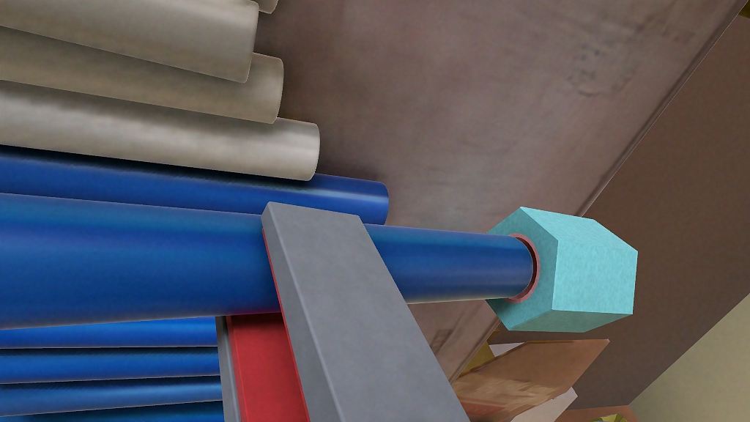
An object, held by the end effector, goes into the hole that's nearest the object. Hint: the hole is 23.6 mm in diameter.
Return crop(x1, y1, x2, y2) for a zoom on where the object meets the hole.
crop(320, 110, 570, 360)
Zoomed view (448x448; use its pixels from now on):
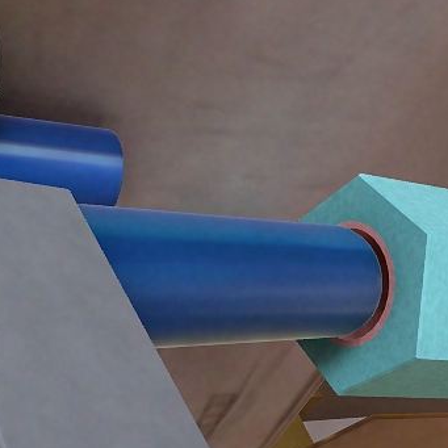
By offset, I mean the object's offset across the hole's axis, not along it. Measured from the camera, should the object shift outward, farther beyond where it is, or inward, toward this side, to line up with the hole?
Outward
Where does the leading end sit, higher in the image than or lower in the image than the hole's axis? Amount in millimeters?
Higher, 0.3 mm
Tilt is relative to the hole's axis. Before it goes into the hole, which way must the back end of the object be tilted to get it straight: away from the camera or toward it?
The back end must be tilted 14° away from the camera.
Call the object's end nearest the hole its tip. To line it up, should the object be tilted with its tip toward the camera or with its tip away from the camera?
Tilt it 14° with its tip toward the camera.
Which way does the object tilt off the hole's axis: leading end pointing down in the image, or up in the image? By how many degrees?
Up, 3°
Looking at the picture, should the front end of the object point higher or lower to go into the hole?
lower
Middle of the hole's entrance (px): (347, 283)
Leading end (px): (334, 280)
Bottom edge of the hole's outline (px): (343, 339)
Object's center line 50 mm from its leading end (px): (159, 278)
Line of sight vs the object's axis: 34°
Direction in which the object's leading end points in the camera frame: [0.78, 0.08, 0.63]
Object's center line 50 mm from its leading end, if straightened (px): (120, 258)
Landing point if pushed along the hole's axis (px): (353, 282)
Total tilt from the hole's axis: 15°
